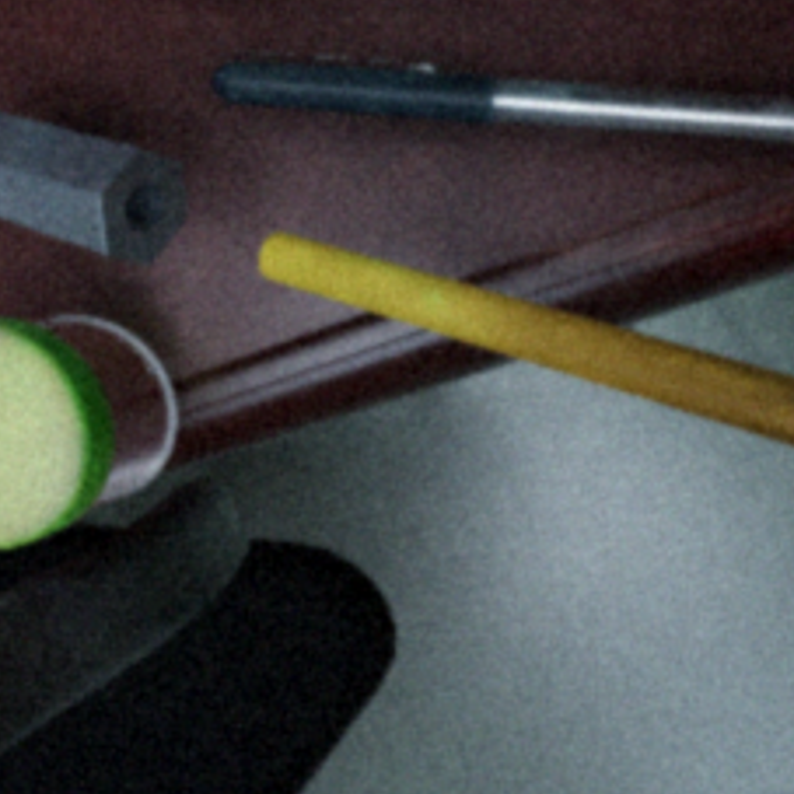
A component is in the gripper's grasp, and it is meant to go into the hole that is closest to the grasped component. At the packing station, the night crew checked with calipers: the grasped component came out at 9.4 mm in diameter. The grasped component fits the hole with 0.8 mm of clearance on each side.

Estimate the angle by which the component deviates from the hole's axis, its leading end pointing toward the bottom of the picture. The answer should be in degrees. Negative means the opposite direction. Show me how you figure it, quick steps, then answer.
Leading end at (276,255)
50 mm back along its center line: (559,340)
If it were straight, that would be at (554,342)
The difference has a component of 2.7 px toward the top of the picture
At about 6.32 px/mm, that's 2.7 / 6.32 = 0.4 mm
Its tail end leans asin(0.4 / 50) = 0° that way
So: 0
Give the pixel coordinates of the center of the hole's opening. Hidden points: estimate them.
(144,207)
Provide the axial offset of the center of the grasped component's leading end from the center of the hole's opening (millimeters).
32.2
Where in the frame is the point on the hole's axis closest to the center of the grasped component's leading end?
(278,247)
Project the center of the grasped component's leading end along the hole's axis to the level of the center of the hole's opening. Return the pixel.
(142,214)
